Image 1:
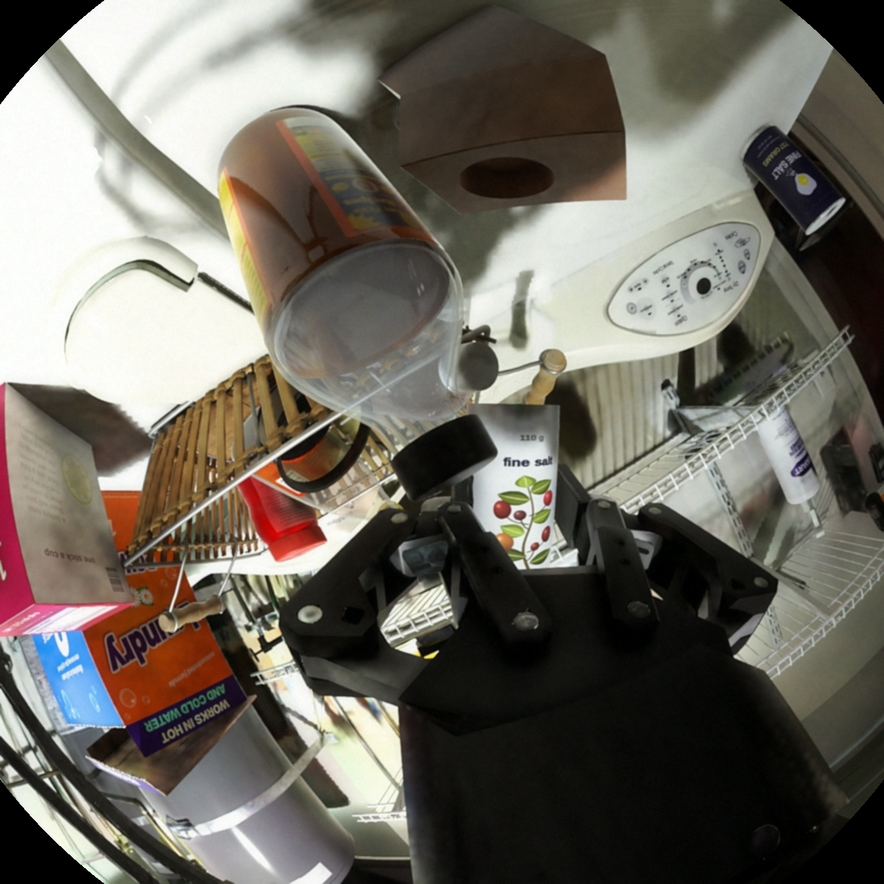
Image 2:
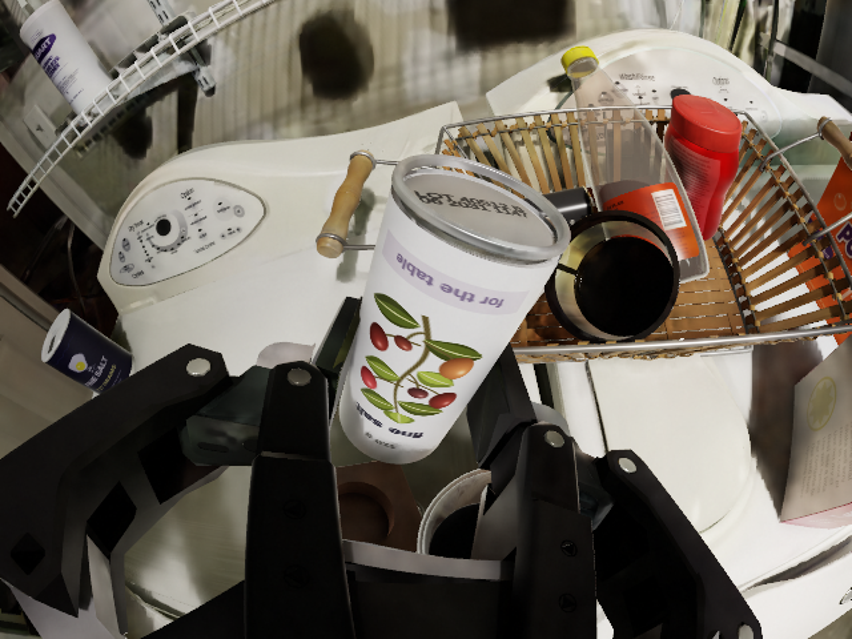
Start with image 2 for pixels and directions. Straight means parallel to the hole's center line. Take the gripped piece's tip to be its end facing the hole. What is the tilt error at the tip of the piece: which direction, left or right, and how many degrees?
Left, 2°
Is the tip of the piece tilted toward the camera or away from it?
away
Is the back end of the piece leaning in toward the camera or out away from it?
toward
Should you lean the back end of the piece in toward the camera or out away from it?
away
